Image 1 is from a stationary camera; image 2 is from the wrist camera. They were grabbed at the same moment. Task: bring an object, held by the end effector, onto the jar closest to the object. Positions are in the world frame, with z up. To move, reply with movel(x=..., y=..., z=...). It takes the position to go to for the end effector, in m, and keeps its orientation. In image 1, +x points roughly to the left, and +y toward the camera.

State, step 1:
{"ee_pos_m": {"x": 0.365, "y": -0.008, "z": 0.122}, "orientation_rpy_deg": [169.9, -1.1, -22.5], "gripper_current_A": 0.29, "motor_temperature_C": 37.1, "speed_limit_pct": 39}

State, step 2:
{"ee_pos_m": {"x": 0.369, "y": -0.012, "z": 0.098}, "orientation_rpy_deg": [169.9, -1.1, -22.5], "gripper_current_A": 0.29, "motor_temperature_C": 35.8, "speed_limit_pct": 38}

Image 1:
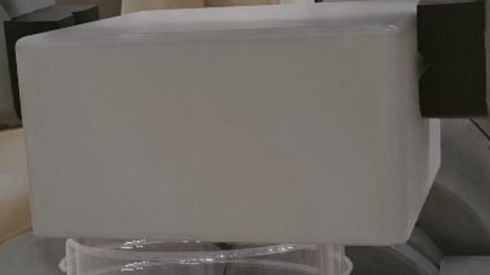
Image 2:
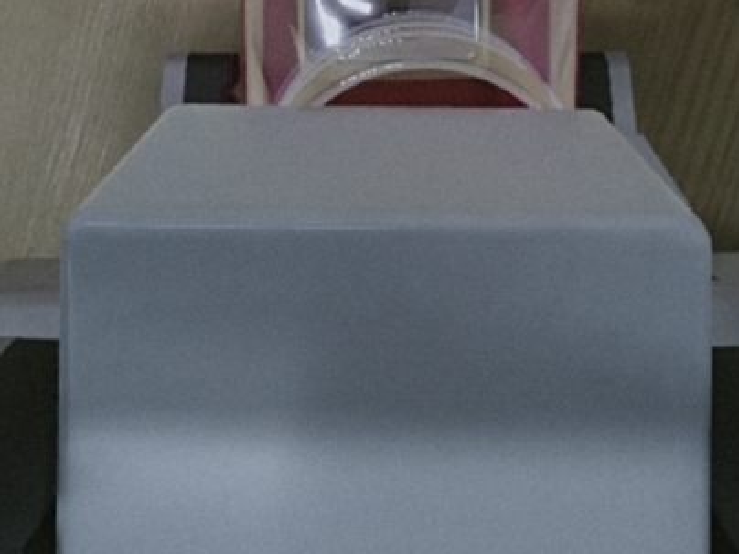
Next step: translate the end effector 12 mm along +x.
movel(x=0.381, y=-0.012, z=0.098)
